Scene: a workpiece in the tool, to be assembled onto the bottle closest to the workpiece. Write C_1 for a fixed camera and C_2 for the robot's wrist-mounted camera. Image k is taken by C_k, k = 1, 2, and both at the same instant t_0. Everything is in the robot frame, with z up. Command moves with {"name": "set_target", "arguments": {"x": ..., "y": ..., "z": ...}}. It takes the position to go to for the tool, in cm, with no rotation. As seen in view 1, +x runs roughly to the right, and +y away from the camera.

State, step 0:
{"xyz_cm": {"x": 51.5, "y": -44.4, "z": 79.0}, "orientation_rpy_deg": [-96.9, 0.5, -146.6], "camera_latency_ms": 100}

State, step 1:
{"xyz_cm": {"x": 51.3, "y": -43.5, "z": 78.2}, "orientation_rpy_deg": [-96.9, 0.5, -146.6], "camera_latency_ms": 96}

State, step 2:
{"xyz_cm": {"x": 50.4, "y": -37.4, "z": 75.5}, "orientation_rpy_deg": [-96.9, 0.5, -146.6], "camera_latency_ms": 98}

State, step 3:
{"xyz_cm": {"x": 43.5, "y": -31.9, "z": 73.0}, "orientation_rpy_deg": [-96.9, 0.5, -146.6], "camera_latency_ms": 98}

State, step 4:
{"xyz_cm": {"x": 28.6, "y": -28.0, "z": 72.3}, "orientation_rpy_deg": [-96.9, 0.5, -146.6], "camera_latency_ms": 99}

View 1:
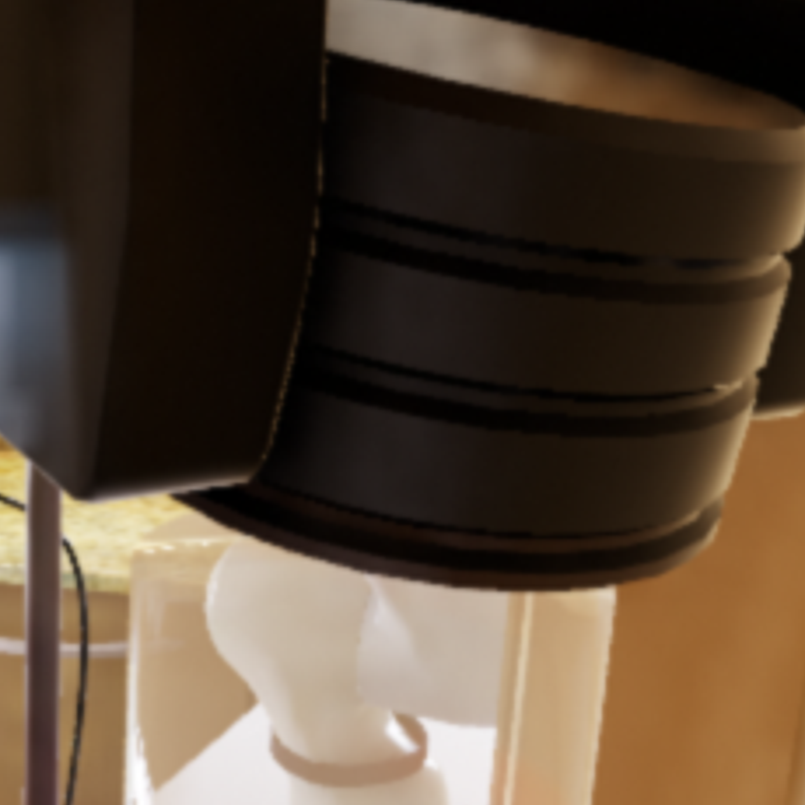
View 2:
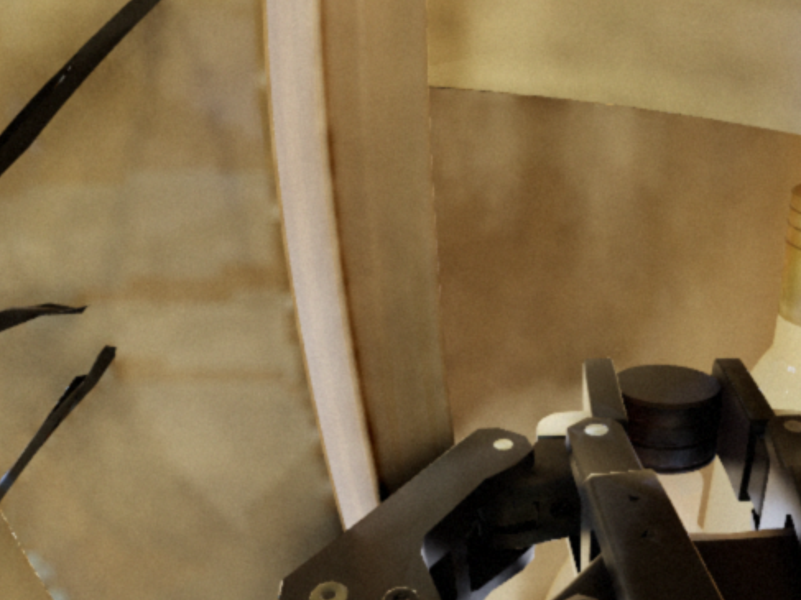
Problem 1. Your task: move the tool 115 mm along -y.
{"name": "set_target", "arguments": {"x": 28.6, "y": -39.5, "z": 72.3}}
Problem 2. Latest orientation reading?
[-96.9, 0.5, -146.6]
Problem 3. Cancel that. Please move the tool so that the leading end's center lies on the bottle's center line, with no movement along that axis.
{"name": "set_target", "arguments": {"x": 28.5, "y": -27.6, "z": 72.3}}
